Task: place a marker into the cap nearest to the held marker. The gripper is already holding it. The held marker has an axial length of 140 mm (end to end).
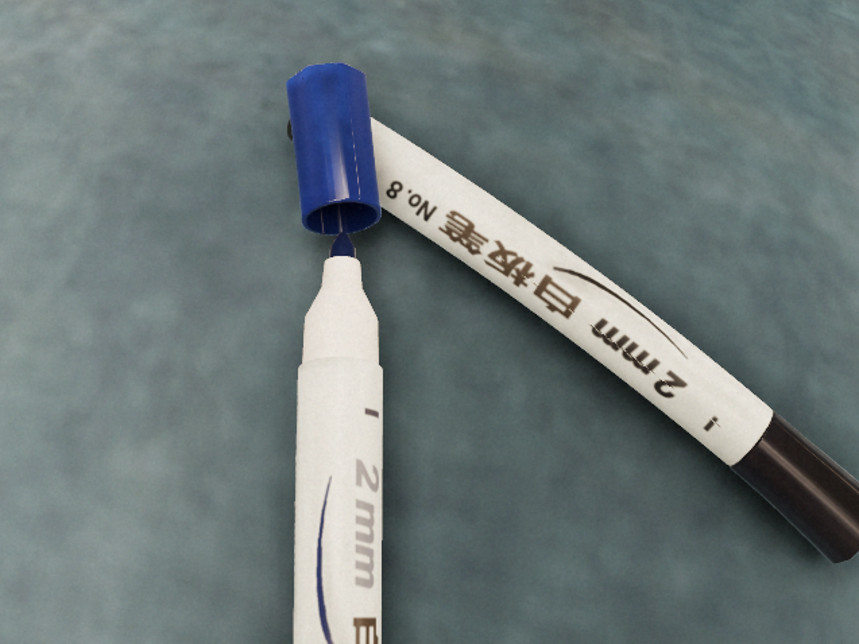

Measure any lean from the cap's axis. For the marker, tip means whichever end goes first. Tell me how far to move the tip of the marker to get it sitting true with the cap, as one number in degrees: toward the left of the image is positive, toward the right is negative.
7°
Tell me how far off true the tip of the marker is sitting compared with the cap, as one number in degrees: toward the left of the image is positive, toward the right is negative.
-7°
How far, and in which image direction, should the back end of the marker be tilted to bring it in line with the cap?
7° to the right
